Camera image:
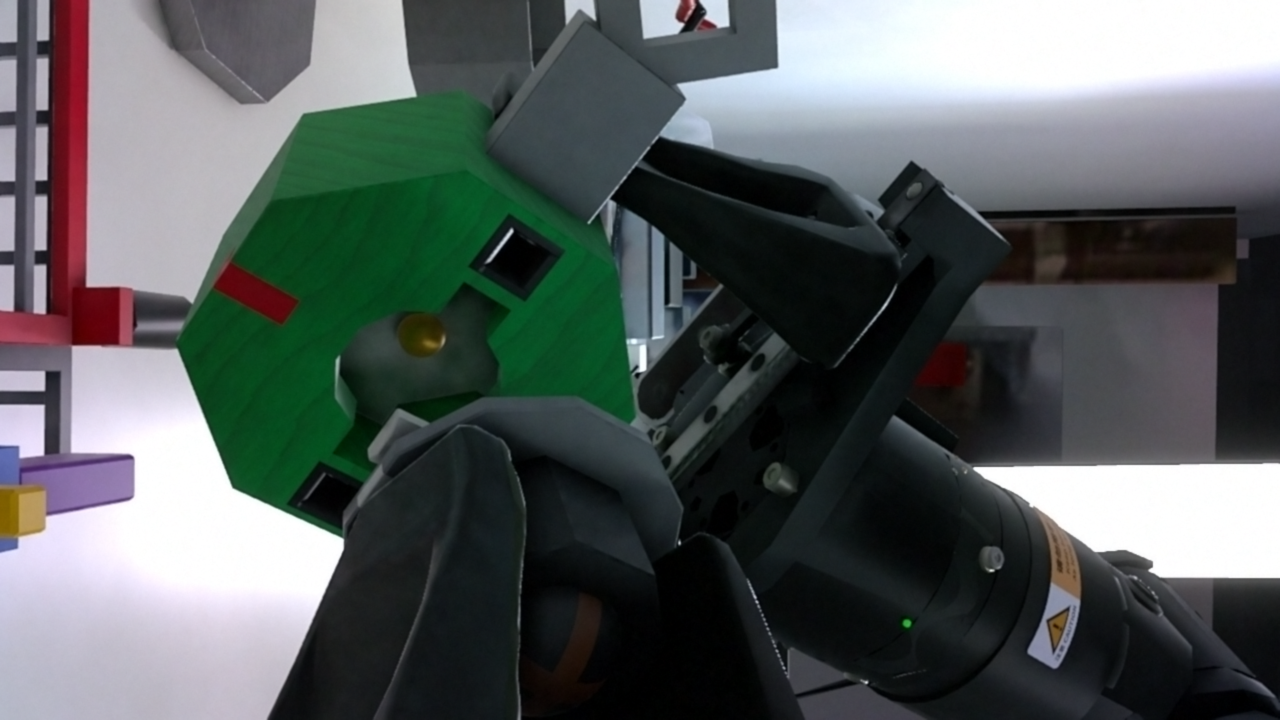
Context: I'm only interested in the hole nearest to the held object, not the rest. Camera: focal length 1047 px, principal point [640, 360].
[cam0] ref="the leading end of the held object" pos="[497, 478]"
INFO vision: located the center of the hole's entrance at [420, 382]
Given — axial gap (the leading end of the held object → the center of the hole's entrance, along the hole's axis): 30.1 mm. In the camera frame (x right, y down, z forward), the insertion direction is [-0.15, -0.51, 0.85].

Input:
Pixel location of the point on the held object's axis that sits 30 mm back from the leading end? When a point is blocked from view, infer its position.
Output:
[541, 635]
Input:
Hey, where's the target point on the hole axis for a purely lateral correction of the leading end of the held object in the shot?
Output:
[415, 503]
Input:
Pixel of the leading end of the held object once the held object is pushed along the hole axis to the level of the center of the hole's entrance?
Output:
[490, 361]
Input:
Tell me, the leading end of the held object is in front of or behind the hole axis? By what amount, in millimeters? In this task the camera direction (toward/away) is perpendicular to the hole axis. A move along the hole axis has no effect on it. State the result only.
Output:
In front, 3.7 mm
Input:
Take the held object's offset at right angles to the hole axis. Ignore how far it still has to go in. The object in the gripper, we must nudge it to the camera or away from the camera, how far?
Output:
Away from the camera, 3.7 mm.
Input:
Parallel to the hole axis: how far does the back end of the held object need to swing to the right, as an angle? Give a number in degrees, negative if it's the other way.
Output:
-7
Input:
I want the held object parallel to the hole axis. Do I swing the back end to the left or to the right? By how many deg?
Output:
Left, 7 degrees
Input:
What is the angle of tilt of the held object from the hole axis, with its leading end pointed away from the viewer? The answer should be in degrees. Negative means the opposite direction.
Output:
2
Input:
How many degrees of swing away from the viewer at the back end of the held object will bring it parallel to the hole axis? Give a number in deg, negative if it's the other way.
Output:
2
